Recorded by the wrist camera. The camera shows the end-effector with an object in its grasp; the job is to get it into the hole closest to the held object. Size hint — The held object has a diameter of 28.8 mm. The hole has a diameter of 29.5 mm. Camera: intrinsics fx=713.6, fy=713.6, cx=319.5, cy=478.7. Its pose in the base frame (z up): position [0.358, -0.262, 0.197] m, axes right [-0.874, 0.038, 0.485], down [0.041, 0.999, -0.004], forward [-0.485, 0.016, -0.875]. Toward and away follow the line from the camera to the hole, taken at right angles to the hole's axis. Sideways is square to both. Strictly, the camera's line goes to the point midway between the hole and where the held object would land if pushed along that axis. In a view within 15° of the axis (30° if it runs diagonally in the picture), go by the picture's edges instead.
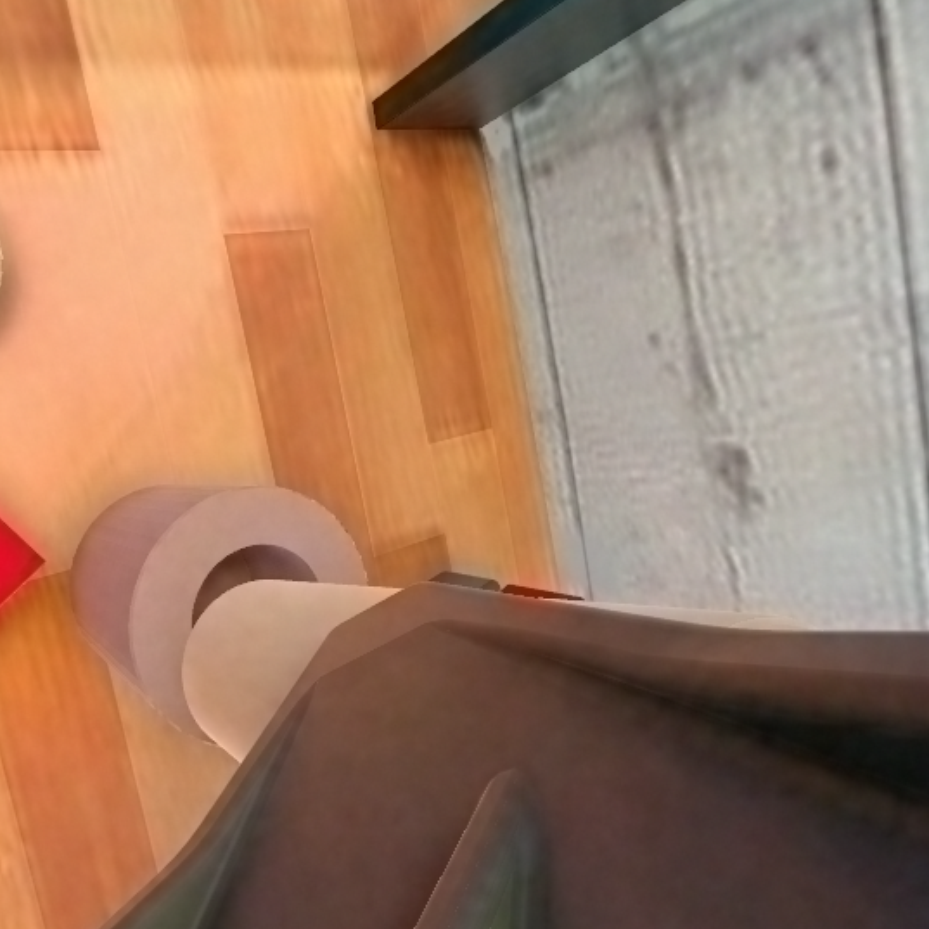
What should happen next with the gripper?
Tilt the object's tail end 3 deg down in the image and 7 deg farther from the camera, pivoting on its leading end. Shift the object 7.7 mm up in the image and 6.8 mm farther from the camera. Then push it straight in.
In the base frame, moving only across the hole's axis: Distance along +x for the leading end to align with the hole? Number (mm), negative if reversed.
-9.7
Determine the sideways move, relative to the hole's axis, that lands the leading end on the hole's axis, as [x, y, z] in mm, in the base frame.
[-9.7, -3.3, 0.0]
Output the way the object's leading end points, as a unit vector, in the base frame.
[-0.08, 0.10, -0.99]
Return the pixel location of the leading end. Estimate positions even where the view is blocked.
(264, 664)
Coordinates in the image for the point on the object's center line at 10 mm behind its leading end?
(285, 673)
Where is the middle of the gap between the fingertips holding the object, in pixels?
(478, 711)
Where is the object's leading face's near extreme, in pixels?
(189, 631)
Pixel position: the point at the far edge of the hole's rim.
(317, 643)
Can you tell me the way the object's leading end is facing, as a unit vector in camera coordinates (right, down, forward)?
[-0.41, 0.10, 0.91]
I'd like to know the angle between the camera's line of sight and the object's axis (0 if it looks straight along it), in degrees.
21 deg
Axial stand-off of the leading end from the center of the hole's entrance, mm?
22.6 mm
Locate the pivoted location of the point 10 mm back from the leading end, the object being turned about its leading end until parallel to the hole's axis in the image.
(290, 679)
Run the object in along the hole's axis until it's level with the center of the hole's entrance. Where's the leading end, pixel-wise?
(216, 639)
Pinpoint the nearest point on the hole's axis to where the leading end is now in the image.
(313, 637)
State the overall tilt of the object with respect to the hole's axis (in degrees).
7 deg
